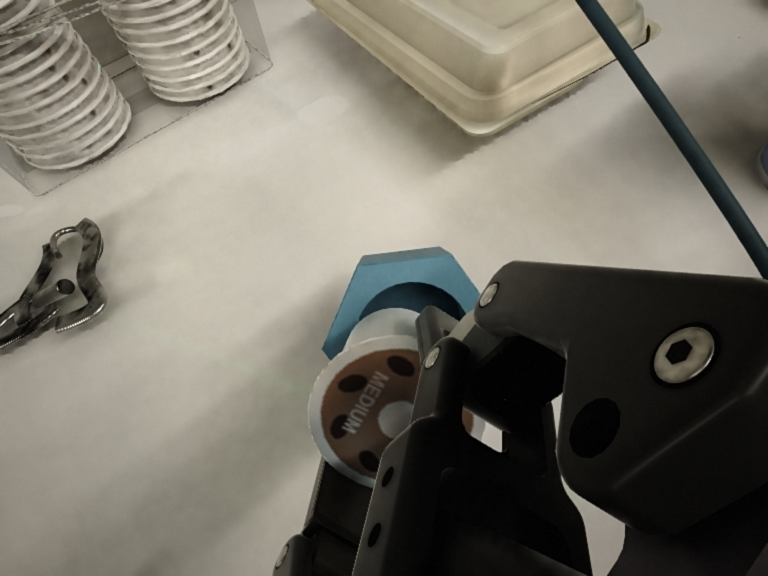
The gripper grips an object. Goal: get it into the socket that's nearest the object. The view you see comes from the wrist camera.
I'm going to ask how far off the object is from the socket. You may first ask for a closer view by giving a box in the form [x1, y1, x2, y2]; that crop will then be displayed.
[260, 200, 570, 510]
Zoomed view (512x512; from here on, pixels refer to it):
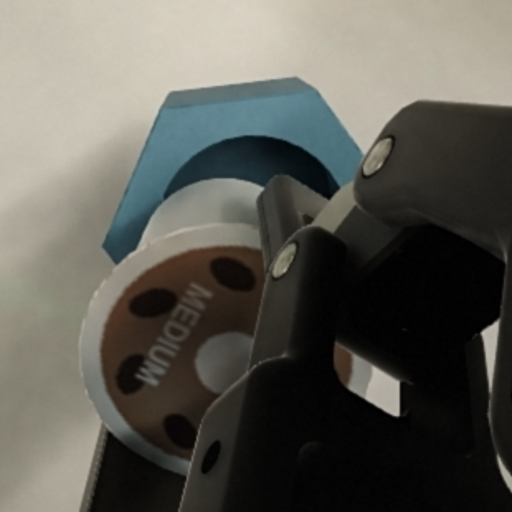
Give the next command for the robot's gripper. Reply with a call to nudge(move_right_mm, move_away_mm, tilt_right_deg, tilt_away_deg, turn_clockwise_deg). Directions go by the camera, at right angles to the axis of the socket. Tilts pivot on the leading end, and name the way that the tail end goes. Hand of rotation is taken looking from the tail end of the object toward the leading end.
nudge(7.4, -3.0, 1, -8, 0)
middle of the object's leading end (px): (223, 251)
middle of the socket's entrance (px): (253, 230)
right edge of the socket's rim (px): (349, 217)
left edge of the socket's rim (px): (157, 242)
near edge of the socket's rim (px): (241, 135)
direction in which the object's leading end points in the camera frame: [0.01, -0.30, 0.95]
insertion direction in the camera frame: [0.01, -0.16, 0.99]
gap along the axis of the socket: 4 mm
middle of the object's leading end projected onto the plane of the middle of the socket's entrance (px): (223, 246)
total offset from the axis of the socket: 8 mm
